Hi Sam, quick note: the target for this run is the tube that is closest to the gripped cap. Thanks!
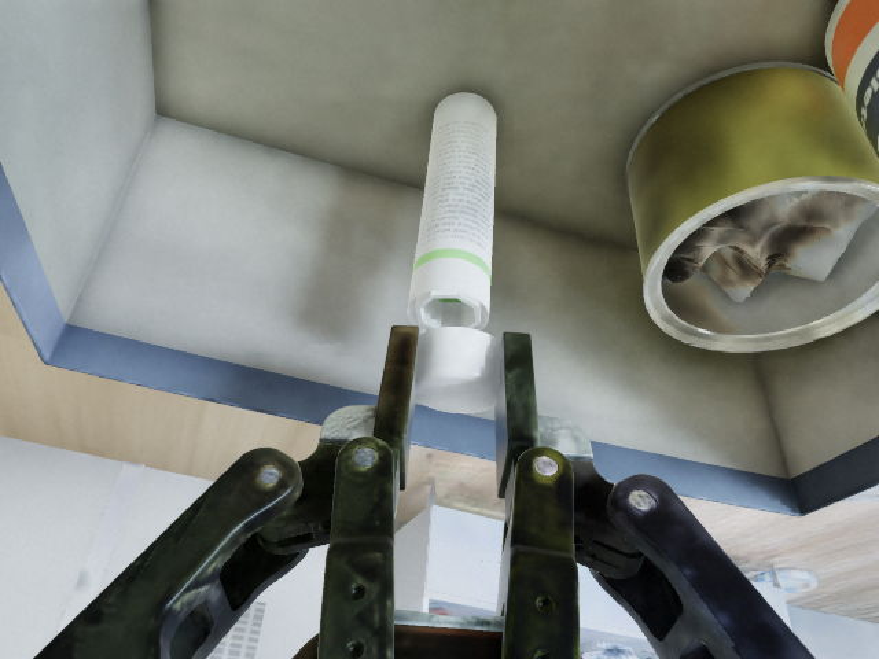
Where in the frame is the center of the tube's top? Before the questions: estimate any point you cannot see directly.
(447, 315)
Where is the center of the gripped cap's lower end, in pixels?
(458, 349)
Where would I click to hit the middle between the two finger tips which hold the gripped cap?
(457, 354)
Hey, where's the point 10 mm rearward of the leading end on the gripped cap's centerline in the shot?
(456, 382)
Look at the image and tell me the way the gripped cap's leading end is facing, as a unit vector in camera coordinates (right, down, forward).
[0.08, -0.85, 0.52]
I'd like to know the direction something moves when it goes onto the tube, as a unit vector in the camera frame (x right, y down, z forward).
[0.07, -0.80, 0.60]
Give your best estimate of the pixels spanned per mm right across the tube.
3.5
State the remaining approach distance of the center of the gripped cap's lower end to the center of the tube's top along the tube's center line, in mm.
15.0 mm
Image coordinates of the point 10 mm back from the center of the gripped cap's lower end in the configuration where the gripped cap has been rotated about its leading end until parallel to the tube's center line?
(456, 380)
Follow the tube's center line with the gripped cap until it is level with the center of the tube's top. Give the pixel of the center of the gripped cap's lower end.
(461, 306)
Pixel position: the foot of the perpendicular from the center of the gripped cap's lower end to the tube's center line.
(444, 358)
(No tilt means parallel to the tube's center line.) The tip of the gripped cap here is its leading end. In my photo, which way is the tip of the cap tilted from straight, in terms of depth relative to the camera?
Toward the camera
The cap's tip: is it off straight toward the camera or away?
Toward, by 5°.
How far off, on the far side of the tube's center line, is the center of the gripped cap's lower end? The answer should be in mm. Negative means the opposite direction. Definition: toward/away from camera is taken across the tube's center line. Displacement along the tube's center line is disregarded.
-4.6
